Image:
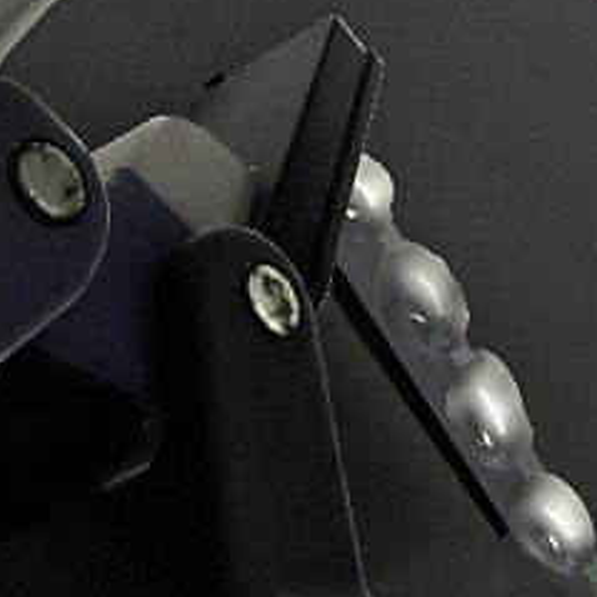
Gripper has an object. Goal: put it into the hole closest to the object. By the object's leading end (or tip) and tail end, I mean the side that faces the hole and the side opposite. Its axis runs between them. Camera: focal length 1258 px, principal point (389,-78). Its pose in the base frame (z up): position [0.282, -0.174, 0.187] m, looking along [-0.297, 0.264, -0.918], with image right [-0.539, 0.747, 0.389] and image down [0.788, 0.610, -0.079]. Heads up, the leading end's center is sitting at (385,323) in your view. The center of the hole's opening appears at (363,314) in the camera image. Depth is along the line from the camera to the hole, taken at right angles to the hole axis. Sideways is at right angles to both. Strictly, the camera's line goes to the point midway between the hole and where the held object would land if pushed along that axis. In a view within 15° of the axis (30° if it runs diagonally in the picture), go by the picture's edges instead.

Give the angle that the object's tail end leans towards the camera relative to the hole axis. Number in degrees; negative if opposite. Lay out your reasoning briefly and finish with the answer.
Leading end at (385,323)
30 mm back along its center line: (480,398)
If it were straight, that would be at (493,382)
The difference has a component of 4.9 px nearer to the camera
At about 8.22 px/mm, that's 4.9 / 8.22 = 0.6 mm
Its tail end leans asin(0.6 / 30) = 1° that way, so its leading end points further from the camera
Final answer: 1

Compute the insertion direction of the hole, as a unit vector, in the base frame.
[0.00, 0.00, -1.00]

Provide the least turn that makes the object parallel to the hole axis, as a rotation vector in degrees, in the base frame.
[-1, -4, 0]

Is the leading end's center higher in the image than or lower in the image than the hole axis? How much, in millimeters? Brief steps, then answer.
Leading end at (385,323), hole at (363,314)
Gap along the axis ≈ 7.9 mm
Pushed straight in, it lands at (363,310)
Its miss has a component of 3.2 px toward the top of the picture
Scale that way ≈ 7.7 px/mm
Offset = 3.2 / 7.7 = 0.4 mm
Final answer: higher, 0.4 mm

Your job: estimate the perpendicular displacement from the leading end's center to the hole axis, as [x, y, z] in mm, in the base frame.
[0.4, 0.3, 0.0]
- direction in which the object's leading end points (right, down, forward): [-0.34, 0.03, 0.94]
